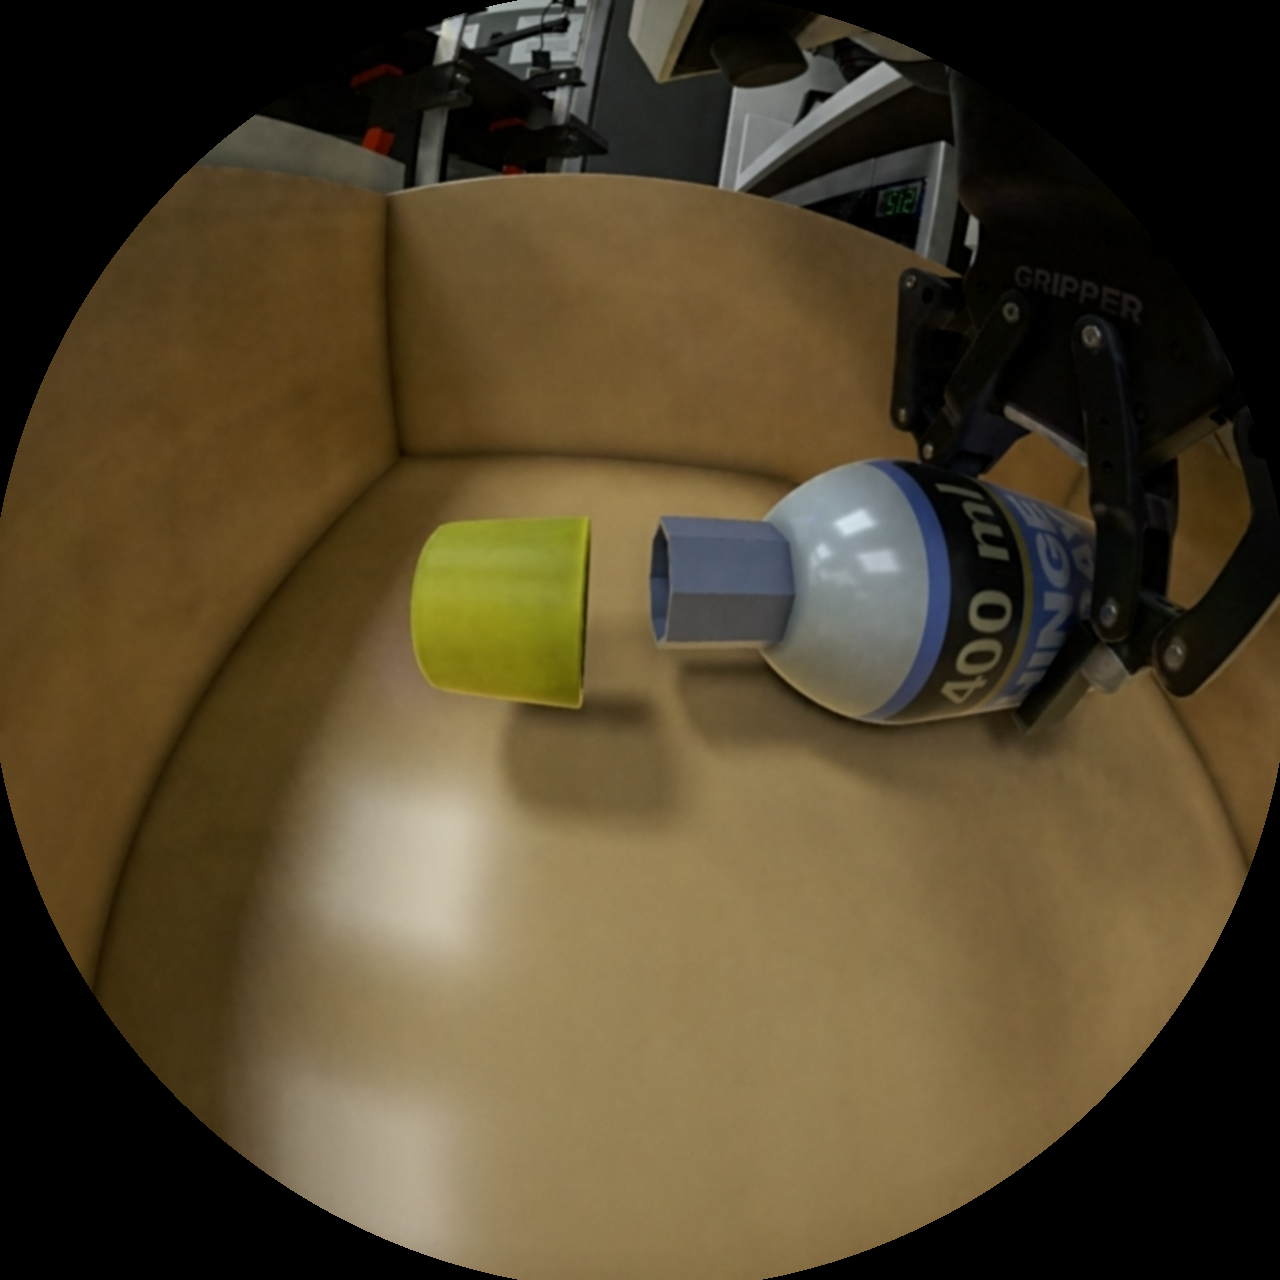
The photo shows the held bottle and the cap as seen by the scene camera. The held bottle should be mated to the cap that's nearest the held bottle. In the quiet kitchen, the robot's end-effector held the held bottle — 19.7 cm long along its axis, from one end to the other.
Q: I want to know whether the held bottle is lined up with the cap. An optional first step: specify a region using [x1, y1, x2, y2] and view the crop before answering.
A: [450, 270, 1050, 870]
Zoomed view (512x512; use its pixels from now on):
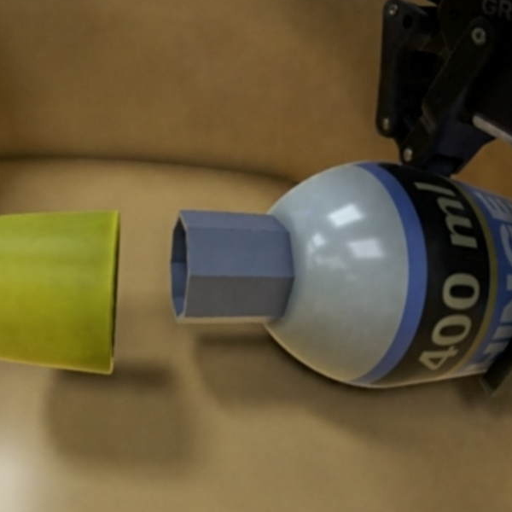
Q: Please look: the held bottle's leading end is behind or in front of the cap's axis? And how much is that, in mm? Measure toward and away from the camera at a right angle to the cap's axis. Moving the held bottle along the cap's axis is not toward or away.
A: Hard to tell from this view: probably between 2.0 mm in front and 17.0 mm behind. A closer look or another angle would help.
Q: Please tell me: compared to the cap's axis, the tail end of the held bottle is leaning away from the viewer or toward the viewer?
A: away
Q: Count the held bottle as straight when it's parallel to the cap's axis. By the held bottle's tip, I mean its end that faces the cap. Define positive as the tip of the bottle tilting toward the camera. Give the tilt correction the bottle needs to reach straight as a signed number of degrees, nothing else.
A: -2
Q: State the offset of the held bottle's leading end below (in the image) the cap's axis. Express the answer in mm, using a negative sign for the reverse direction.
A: -6.3
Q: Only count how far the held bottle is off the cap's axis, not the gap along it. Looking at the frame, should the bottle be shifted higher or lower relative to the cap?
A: Lower
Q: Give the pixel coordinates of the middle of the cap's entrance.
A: (115, 292)
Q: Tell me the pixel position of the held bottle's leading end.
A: (178, 267)
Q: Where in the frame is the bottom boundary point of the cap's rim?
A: (112, 362)
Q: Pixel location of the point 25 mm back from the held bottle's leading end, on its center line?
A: (272, 269)
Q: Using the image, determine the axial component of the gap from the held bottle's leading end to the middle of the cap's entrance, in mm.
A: 14.5 mm
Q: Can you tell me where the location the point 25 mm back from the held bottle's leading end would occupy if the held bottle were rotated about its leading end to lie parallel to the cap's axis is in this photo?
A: (273, 275)
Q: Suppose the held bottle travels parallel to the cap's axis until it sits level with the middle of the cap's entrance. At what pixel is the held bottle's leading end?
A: (118, 264)
